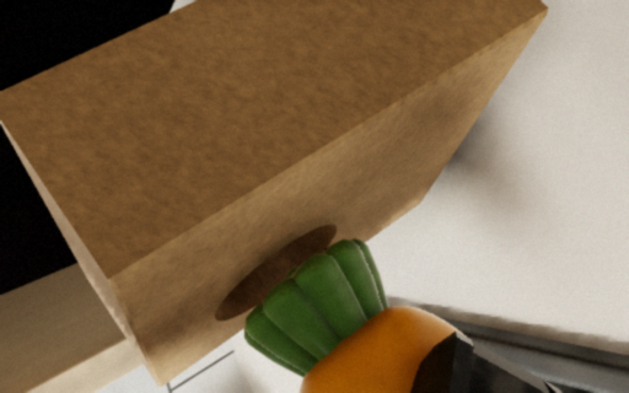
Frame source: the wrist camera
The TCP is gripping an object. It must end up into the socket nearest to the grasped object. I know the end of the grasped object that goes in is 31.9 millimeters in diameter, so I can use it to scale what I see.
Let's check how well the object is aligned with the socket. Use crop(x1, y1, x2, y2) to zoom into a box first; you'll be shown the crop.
crop(150, 123, 420, 393)
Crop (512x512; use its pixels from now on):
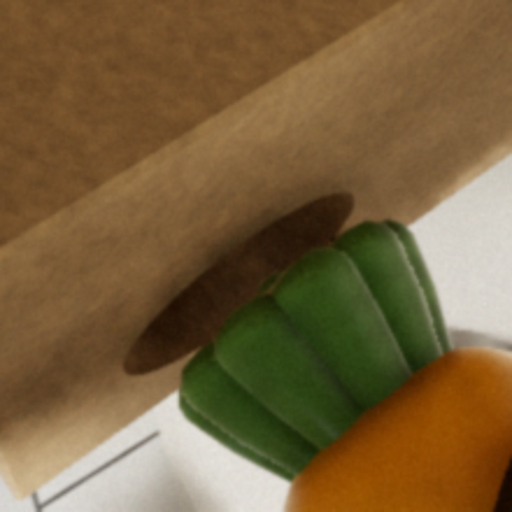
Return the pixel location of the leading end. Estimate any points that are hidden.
(265, 282)
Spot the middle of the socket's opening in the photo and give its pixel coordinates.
(242, 285)
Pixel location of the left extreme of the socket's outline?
(127, 374)
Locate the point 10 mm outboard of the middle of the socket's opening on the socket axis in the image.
(295, 354)
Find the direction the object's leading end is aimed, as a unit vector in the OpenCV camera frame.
[-0.62, -0.74, 0.26]
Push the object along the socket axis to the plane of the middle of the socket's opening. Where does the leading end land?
(251, 263)
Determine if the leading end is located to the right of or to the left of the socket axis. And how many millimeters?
right, 2.3 mm
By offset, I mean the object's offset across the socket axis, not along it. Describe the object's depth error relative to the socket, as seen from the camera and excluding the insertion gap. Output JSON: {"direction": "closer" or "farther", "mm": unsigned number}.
{"direction": "closer", "mm": 6.2}
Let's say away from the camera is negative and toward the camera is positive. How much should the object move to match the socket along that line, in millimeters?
-6.2 mm
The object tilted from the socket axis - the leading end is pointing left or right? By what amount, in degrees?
left, 1°
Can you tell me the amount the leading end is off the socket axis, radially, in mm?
6.6 mm
